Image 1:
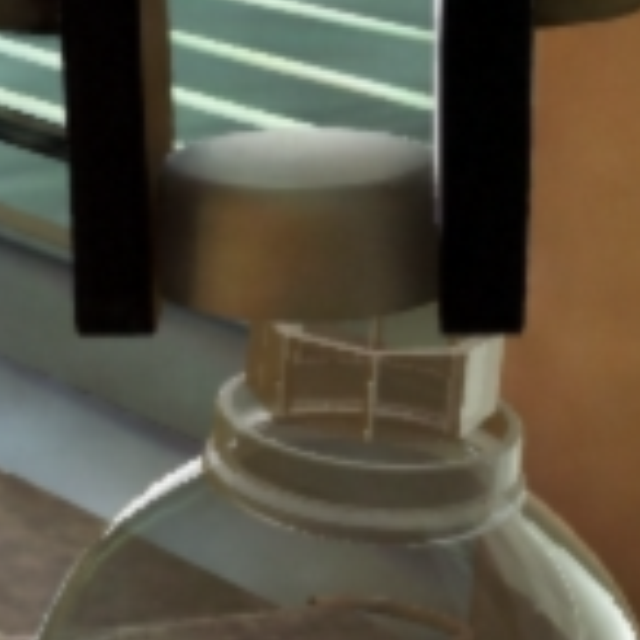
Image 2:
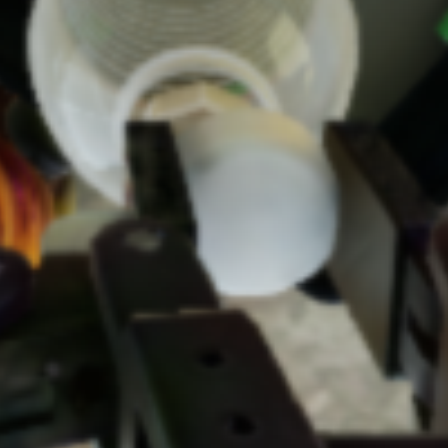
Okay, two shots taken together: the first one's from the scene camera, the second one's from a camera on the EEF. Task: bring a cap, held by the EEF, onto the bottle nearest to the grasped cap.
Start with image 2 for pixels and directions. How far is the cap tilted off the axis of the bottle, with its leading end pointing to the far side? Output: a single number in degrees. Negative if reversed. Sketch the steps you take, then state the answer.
If it were straight, the cap would be seen about 27° from end-on
It's seen about 30° from end-on
Its back end leans 30 - 27 = 3° to the far side, so its leading end points to the near side
Final answer: -3
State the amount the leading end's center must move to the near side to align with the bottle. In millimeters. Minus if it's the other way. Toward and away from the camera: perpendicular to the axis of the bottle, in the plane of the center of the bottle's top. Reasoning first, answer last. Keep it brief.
Image 2: leading end at (242, 186), bottle at (200, 164)
Image 1: leading end at (303, 278), bottle at (377, 314)
Let g be the gap along the axis, d the offset away from image 2's camera, and s the offset to the right in image 2
s ≈ 6.1 mm
In image 2 it looks 3.8 mm out along the axis: 0.43 g + 0.9 d - 0.04 s = 3.8
In image 1 it looks 2.4 mm out along the axis: 0.95 g + 0.32 d - 0.06 s = 2.4
Solving: g = 1.7 mm, d = 3.7 mm
Final answer: +3.7
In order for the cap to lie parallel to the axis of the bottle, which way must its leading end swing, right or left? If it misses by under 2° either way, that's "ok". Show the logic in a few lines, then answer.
Leading end at (242, 186)
10 mm back along its center line: (254, 220)
If it were straight, that would be at (248, 217)
The difference has a component of 6.1 px right
At about 6.97 px/mm, that's 6.1 / 6.97 = 0.9 mm
Its back end leans asin(0.9 / 10) = 5° that way, so its leading end points left
Final answer: right
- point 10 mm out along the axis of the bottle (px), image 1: (387, 202)
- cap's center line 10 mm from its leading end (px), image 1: (301, 167)
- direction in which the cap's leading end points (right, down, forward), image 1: [0.05, 0.97, 0.23]
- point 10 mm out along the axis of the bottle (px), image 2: (202, 194)
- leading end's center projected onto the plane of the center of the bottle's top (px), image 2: (242, 181)
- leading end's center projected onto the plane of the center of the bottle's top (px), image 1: (301, 297)
